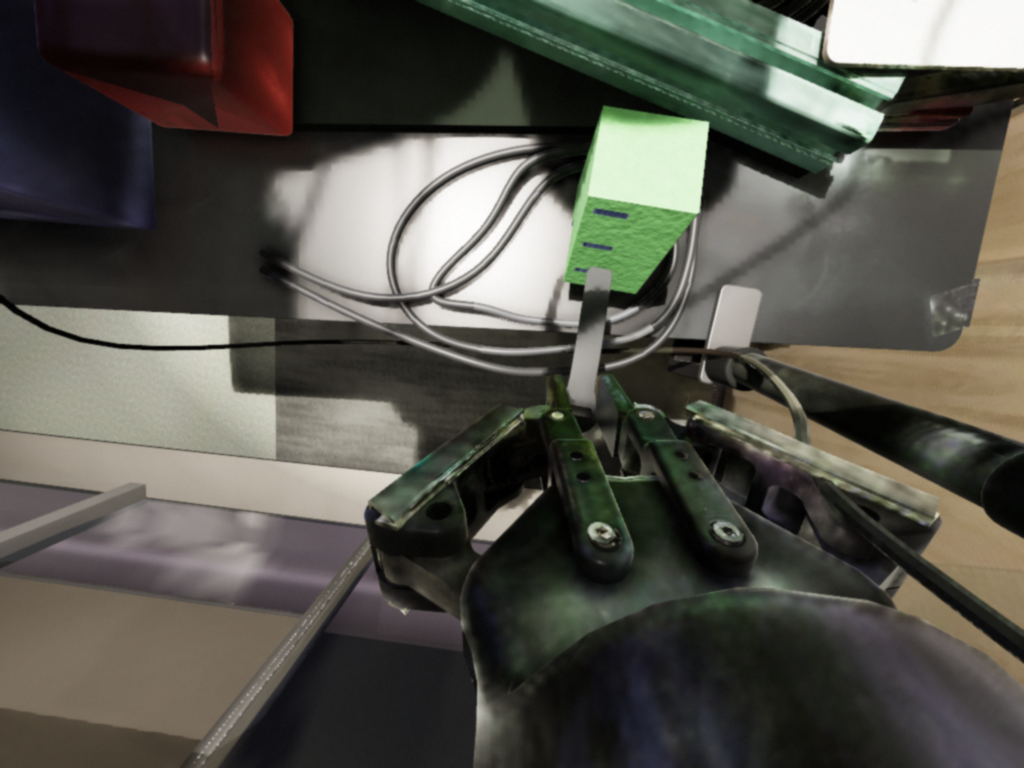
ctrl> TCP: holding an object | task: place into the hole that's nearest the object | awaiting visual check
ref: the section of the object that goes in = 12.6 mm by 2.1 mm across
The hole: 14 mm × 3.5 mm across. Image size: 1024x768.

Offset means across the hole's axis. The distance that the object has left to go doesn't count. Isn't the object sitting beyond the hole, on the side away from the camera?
No
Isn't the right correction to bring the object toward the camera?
No
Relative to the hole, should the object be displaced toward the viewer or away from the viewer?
Away from the viewer
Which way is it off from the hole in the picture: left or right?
Right
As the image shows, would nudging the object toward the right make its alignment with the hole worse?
Yes
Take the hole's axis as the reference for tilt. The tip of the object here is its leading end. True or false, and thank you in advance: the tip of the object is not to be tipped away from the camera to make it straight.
False
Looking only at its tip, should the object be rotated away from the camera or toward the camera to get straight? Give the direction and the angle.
Away from the camera, 3°
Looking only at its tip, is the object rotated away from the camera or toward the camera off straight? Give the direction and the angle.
Toward the camera, 3°
